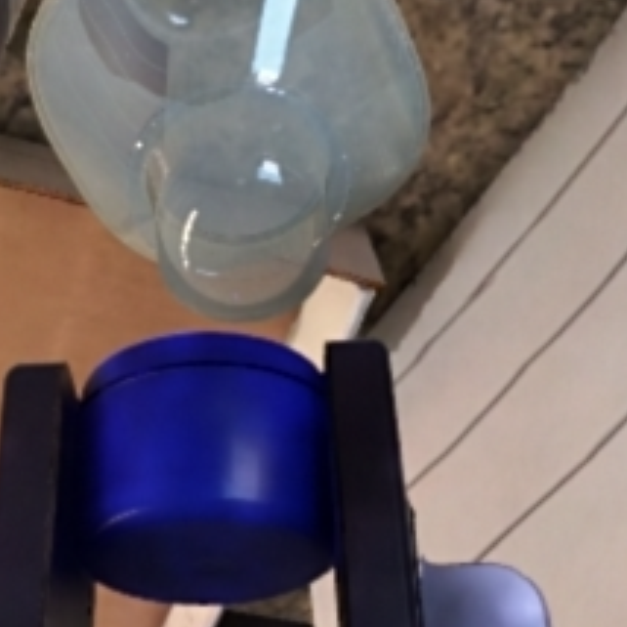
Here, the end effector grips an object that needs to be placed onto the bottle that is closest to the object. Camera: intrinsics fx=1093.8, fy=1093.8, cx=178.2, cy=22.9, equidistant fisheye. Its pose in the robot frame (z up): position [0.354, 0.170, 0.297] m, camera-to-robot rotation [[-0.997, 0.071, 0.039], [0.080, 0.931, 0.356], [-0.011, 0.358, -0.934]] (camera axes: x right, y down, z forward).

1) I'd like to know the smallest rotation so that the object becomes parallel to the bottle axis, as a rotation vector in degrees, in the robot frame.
[19, -1, 0]
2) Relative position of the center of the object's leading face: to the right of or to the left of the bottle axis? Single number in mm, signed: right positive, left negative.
-5
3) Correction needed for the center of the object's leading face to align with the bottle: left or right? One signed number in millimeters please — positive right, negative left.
+5
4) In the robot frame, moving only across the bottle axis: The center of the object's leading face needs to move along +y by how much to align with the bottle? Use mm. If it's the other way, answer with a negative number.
-4
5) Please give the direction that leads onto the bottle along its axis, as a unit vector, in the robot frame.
[0.00, 0.00, -1.00]
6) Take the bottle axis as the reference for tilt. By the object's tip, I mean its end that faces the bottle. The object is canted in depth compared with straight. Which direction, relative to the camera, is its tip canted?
Toward the camera
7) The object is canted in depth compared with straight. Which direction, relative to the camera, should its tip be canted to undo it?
Away from the camera
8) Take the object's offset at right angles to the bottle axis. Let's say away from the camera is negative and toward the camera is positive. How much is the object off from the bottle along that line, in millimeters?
-4 mm
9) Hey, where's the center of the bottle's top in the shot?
[243, 254]
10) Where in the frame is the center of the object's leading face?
[205, 394]
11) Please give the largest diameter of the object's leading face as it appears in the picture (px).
247
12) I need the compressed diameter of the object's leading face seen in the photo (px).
123
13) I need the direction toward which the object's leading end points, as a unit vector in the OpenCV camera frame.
[0.00, -0.65, 0.76]
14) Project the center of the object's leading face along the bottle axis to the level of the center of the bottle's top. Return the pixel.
[204, 281]
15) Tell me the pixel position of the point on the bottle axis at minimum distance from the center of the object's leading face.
[252, 366]
